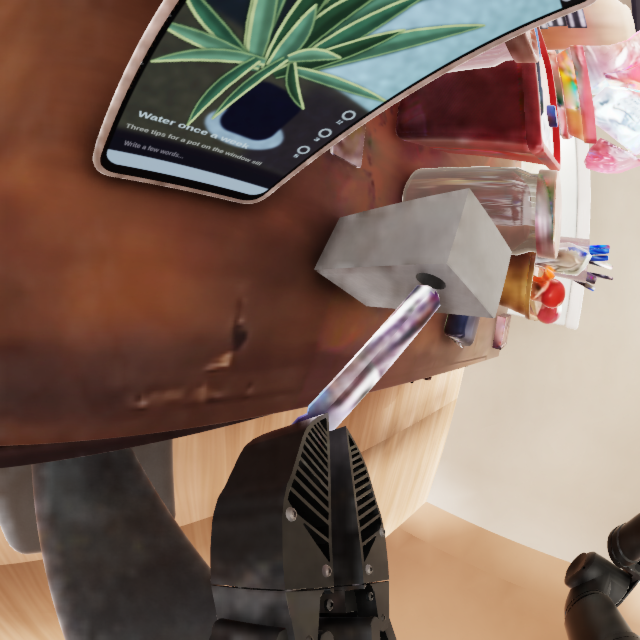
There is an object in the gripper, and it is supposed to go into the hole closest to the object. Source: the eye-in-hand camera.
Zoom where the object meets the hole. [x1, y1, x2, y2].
[350, 250, 520, 420]
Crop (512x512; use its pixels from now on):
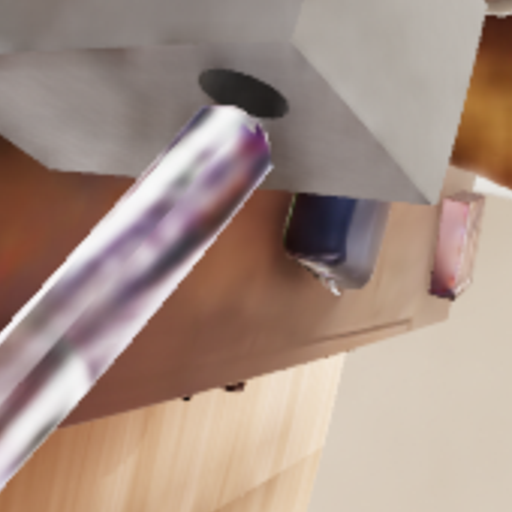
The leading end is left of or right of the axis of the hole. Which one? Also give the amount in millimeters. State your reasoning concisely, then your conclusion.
Leading end at [245, 125], hole at [243, 94]
Gap along the axis ≈ 4.3 mm
Pushed straight in, it lands at [254, 99]
Its miss has a component of 12.5 px right
Scale that way ≈ 7.06 px/mm
Offset = 12.5 / 7.06 = 1.8 mm
Answer: Right, 1.8 mm
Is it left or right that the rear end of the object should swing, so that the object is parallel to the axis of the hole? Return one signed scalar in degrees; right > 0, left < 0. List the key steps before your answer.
Leading end at [245, 125]
30 mm back along its center line: [108, 288]
If it were straight, that would be at [169, 325]
The difference has a component of 70.2 px left
At about 7.52 px/mm, that's 70.2 / 7.52 = 9.3 mm
Its rear end leans asin(9.3 / 30) = 18° that way, so its leading end points right
Answer: 18
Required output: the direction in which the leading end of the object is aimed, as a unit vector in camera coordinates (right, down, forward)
[0.67, -0.73, 0.10]
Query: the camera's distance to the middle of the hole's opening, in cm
14.3 cm
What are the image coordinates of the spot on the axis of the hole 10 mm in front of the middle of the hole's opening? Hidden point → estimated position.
[220, 157]
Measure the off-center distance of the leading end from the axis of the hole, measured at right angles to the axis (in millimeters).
1.8 mm
